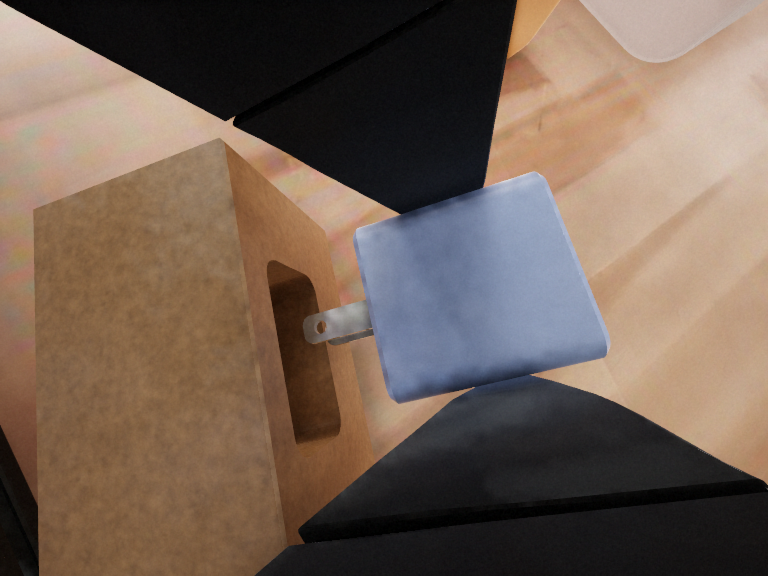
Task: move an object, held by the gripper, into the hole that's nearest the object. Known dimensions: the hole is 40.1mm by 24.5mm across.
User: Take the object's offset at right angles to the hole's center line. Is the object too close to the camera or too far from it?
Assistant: Too far
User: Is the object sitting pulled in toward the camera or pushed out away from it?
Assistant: Pushed out away from the camera, 5.0 mm.
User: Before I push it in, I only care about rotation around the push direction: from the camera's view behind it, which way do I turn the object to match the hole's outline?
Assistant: Counterclockwise
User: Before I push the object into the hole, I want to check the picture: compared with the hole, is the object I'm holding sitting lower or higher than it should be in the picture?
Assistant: higher
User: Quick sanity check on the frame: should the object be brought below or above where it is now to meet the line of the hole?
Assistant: Below
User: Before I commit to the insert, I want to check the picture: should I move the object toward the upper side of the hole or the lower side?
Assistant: Move it toward the lower side in the picture.
